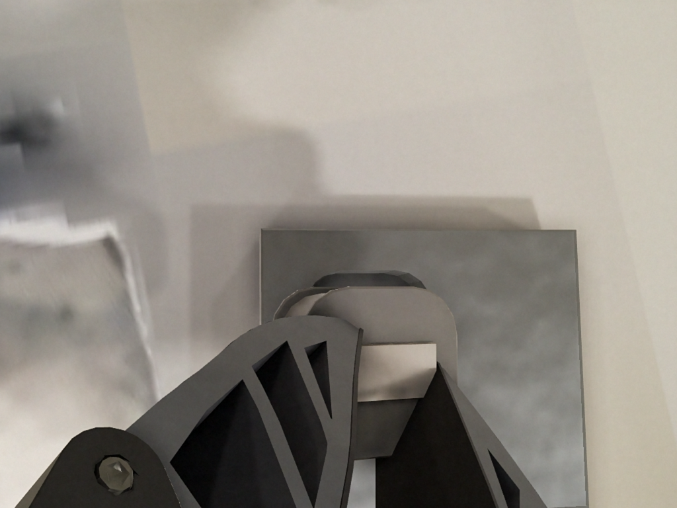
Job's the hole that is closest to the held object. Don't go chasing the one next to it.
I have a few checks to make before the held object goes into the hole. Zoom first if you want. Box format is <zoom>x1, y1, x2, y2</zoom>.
<zoom>150, 98, 560, 508</zoom>
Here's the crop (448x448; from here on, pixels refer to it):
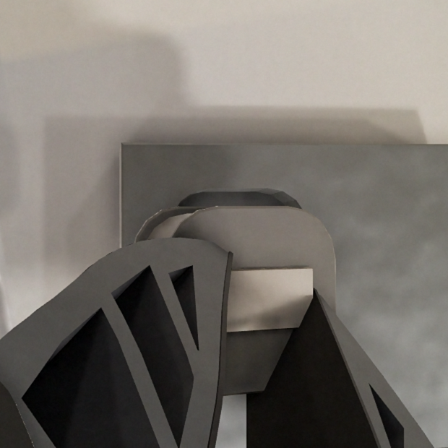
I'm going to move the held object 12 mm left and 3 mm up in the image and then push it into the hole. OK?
No. That move goes the wrong way. Tilt the held object's tail end 11 degrees left and 2 degrees up in the image, pivoting on its leading end. Shift the held object 12 mm right and 3 mm up in the image. Then push it straight in.
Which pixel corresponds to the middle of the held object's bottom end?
(208, 285)
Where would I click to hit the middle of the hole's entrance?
(240, 259)
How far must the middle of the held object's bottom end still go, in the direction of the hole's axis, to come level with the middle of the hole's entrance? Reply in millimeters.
Unclear when looking along the axis: roughly 28 to 46 mm. A look from the side would settle it.
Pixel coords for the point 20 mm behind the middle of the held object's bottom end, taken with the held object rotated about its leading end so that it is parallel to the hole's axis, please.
(228, 294)
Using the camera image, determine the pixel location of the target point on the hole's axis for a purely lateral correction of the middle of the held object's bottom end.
(278, 265)
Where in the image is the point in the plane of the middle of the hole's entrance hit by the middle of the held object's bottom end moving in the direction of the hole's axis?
(185, 274)
